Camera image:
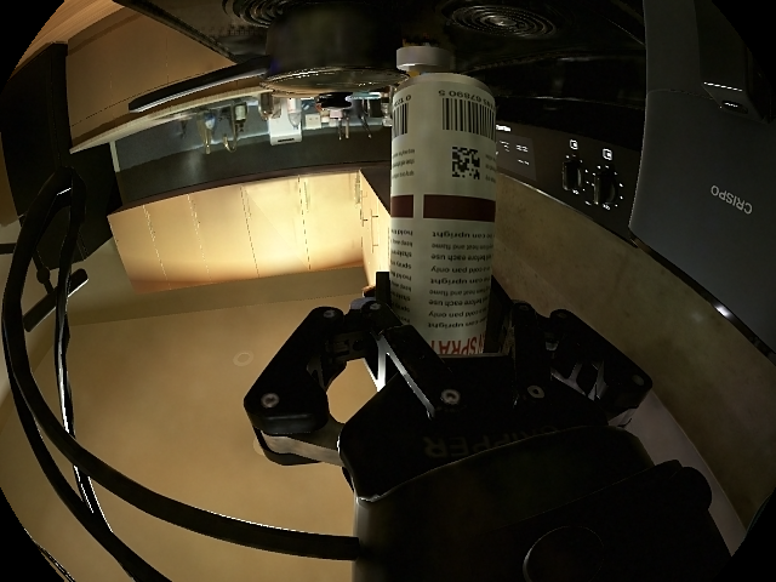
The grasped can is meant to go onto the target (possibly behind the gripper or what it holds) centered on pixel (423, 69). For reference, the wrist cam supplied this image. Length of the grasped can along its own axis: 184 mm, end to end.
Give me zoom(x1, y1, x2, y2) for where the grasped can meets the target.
zoom(260, 0, 510, 250)
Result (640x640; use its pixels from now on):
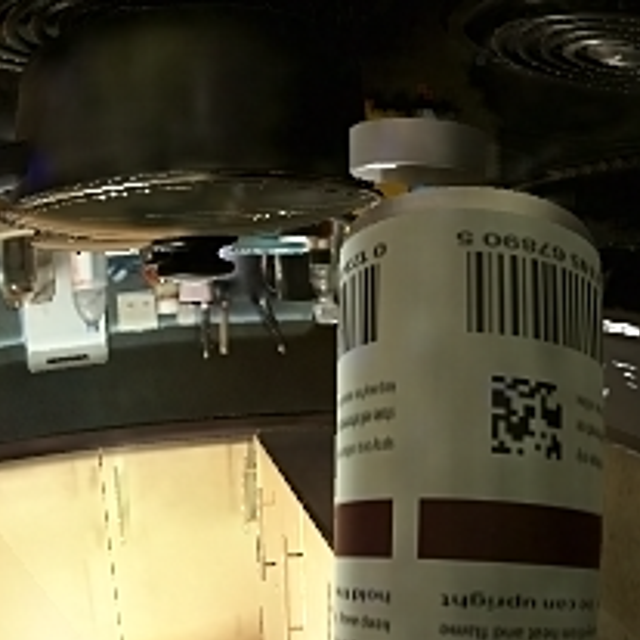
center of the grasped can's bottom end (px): (469, 237)
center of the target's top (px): (417, 177)
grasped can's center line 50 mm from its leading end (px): (470, 467)
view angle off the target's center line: 81°
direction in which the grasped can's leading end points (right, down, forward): [0.02, -0.97, -0.24]
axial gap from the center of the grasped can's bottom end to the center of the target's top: 11.2 mm
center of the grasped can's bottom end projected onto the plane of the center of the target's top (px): (470, 187)
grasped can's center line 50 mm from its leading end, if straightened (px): (460, 463)
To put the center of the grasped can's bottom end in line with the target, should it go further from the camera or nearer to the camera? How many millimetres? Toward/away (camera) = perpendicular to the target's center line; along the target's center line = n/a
Unclear from this view: somewhere between 22.0 mm nearer and 5.0 mm nearer. A closer look or another angle would help.
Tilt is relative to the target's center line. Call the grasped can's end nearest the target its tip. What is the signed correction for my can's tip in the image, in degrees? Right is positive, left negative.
2°
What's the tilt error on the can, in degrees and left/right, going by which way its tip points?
2° left
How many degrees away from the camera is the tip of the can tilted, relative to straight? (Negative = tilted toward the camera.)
20°
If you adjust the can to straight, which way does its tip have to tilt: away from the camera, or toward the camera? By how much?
Toward the camera, 20 degrees
